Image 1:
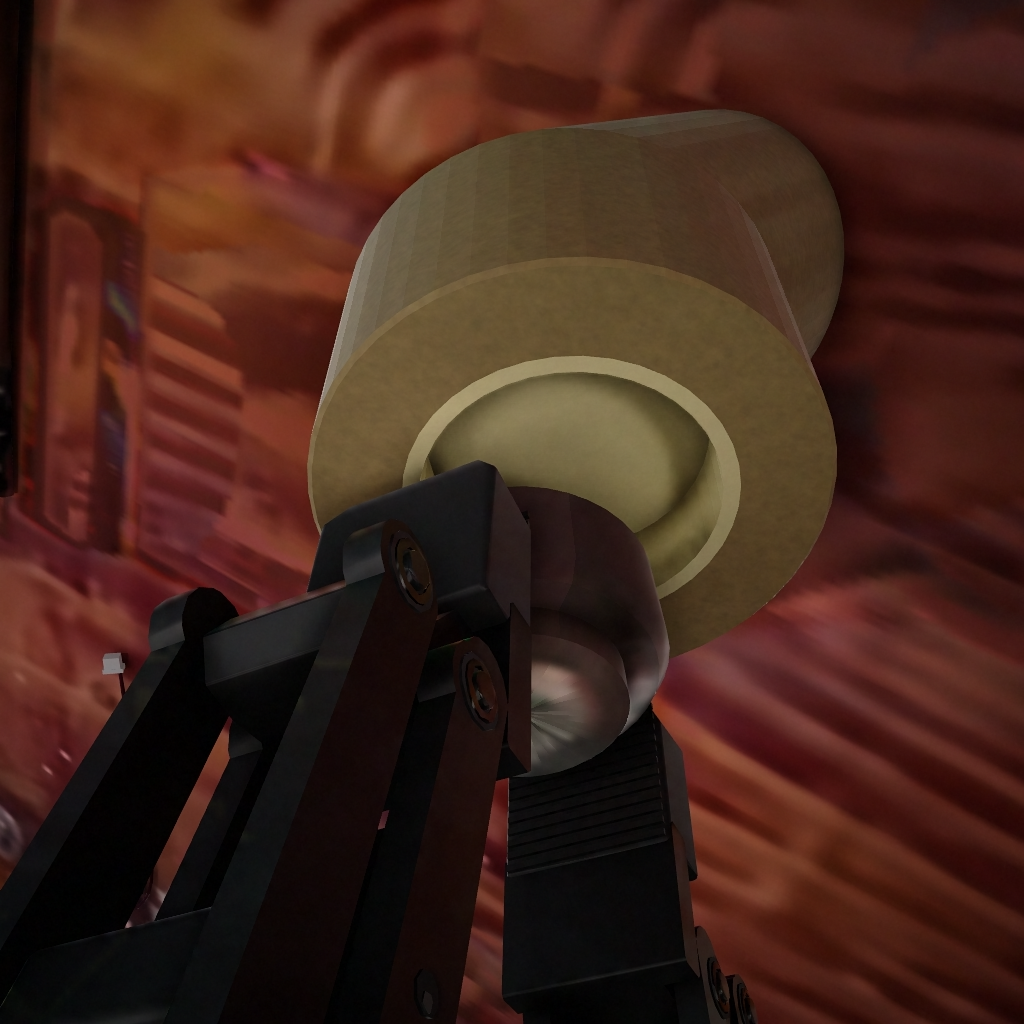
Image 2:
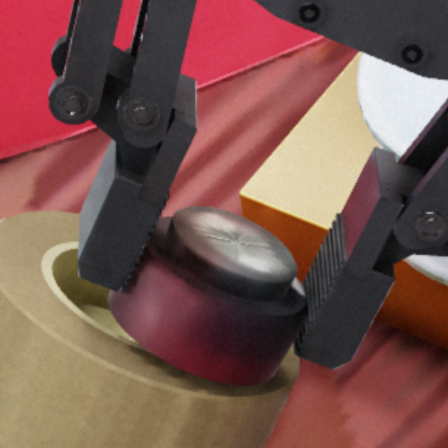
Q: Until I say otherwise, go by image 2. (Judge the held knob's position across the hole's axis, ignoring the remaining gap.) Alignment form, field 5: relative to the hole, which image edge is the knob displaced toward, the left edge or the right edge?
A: Right edge
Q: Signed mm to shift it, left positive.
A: 9.0 mm
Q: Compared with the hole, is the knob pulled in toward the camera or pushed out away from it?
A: Pulled in
